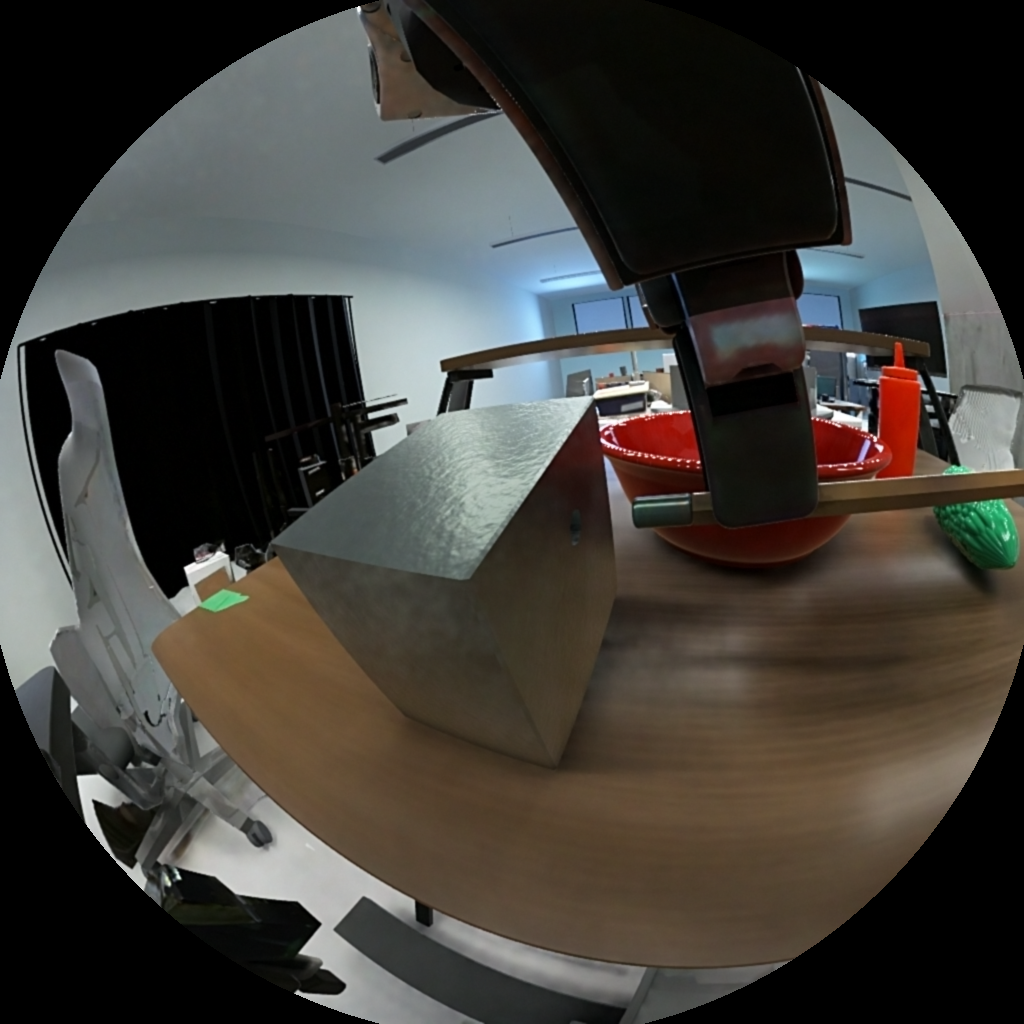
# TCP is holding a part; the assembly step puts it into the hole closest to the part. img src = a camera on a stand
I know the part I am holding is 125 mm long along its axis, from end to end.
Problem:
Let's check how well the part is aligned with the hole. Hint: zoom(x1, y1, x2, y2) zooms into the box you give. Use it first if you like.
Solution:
zoom(530, 390, 750, 610)
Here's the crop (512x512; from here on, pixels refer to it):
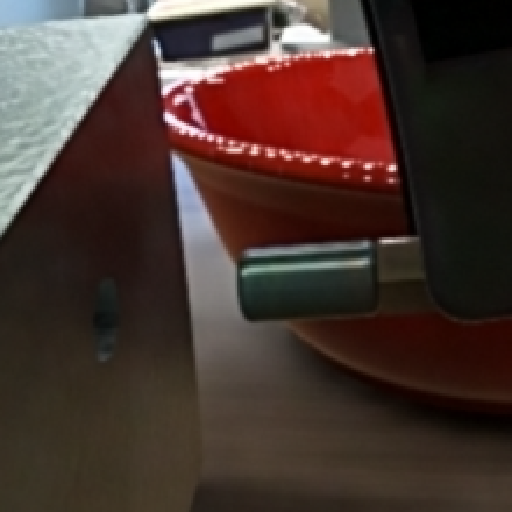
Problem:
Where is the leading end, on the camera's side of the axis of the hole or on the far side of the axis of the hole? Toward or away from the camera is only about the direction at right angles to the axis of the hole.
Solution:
far side
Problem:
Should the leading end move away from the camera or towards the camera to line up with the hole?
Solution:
towards
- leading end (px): (241, 287)
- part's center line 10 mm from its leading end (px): (347, 279)
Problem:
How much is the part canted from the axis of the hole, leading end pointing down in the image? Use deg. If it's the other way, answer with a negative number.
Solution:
5.3
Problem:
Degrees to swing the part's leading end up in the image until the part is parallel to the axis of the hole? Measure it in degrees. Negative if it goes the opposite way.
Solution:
5.3
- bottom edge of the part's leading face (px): (243, 323)
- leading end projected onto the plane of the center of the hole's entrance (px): (127, 283)
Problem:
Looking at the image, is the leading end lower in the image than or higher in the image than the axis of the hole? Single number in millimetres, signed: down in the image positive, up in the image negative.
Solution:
-3.4
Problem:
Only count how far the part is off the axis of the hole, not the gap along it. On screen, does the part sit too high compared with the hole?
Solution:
Yes
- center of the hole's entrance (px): (106, 319)
